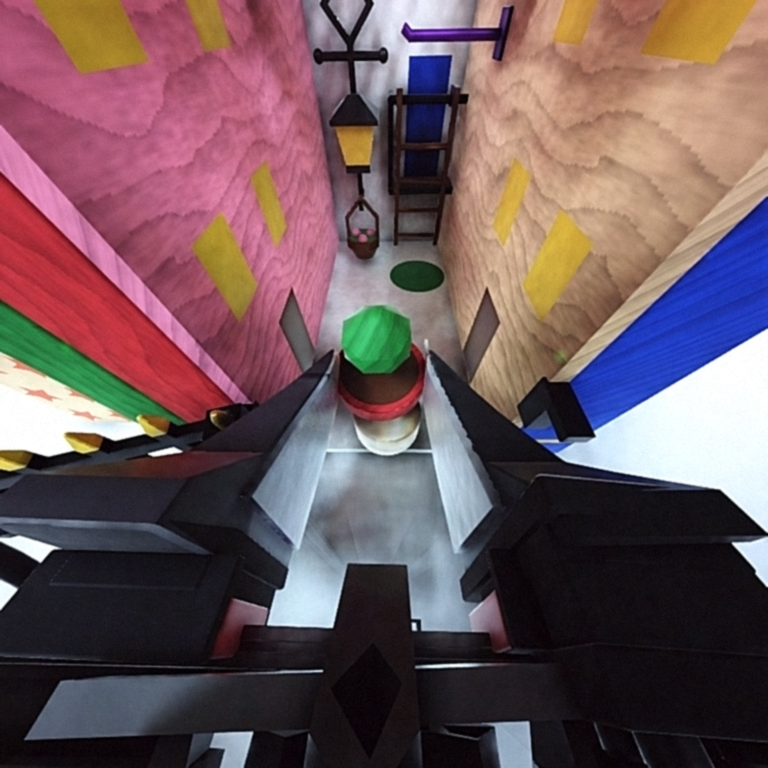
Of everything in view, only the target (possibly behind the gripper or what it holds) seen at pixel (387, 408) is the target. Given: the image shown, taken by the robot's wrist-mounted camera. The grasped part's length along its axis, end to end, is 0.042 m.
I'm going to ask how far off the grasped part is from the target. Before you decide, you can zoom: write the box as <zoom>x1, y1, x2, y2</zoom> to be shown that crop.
<zoom>270, 200, 530, 460</zoom>
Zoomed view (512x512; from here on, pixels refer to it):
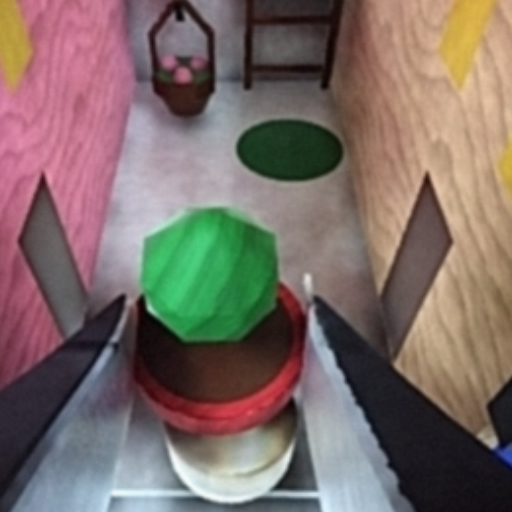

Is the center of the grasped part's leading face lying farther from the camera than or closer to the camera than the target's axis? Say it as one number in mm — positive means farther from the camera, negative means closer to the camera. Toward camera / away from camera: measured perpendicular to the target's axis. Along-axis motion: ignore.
11.5

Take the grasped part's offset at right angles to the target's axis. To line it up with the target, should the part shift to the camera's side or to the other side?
the camera's side

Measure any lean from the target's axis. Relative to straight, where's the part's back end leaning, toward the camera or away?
It's leaning toward the camera.
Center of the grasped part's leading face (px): (217, 354)
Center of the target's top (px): (230, 410)
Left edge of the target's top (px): (163, 411)
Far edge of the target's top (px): (228, 355)
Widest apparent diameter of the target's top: 133 px
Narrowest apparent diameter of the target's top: 118 px
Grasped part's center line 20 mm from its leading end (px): (213, 305)
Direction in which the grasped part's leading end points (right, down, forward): [0.03, 0.45, 0.89]
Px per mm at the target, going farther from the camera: 4.0
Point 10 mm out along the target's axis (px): (230, 386)
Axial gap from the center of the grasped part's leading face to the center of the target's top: 4.9 mm
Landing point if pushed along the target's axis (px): (218, 366)
